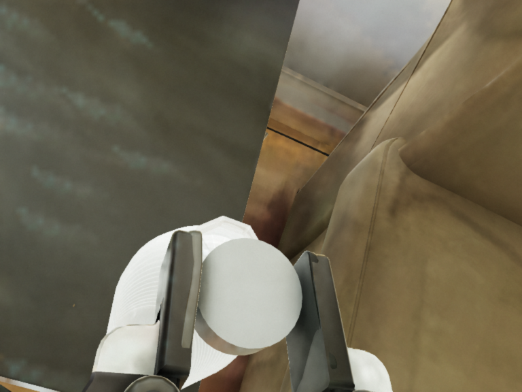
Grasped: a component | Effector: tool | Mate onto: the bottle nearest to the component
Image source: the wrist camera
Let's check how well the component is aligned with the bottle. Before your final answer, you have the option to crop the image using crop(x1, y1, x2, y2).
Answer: crop(120, 132, 380, 392)
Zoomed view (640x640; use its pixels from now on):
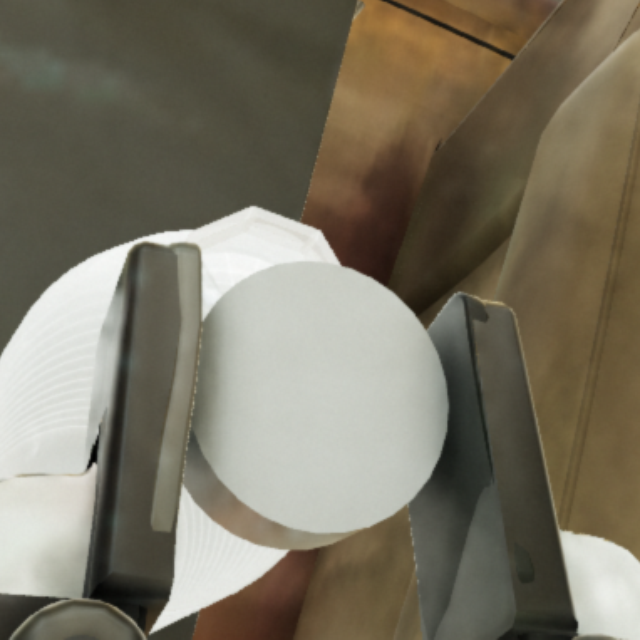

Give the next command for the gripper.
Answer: Shift the component 2.9 mm left and 15.8 mm up in the image. Then push it straight on.

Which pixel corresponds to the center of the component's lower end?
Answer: [290, 416]

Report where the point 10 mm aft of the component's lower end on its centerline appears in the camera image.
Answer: [316, 393]

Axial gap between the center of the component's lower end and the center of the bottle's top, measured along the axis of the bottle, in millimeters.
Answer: 2.8 mm

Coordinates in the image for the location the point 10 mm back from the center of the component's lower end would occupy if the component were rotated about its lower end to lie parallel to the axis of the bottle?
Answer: [317, 393]

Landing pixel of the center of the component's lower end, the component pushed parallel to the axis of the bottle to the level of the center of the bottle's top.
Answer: [283, 422]
